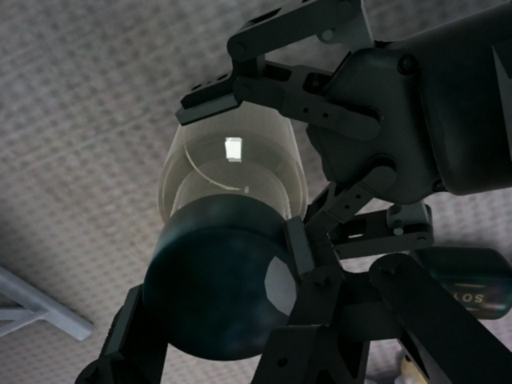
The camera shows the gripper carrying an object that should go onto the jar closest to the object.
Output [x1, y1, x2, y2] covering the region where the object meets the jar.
[80, 104, 360, 384]
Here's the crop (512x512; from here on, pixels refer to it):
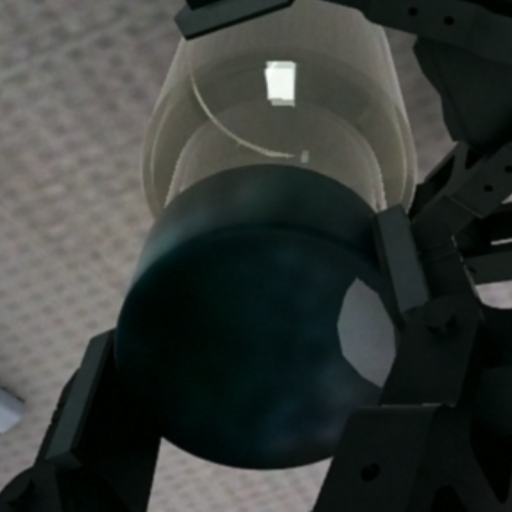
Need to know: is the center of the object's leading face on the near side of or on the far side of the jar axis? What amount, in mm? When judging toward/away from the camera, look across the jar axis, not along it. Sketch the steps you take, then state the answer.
Leading end at [269, 281], jar at [274, 253]
Gap along the axis ≈ 6.0 mm
Pushed straight on, it lands at [270, 265]
Its miss has a component of 11.6 px to the far side
Scale that way ≈ 3.38 px/mm
Offset = 11.6 / 3.38 = 3.4 mm
Answer: 3.4 mm to the far side
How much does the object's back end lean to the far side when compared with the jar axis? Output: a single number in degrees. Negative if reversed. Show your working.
If it were straight, the object would be seen about 39° from end-on
It's seen about 33° from end-on
Its back end leans 39 - 33 = 6° to the near side, so its leading end points to the far side
Answer: -6
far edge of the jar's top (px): [269, 342]
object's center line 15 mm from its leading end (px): [268, 319]
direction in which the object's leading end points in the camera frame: [-0.04, -0.40, 0.92]
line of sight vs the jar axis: 37°
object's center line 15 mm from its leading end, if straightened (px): [266, 326]
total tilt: 7°
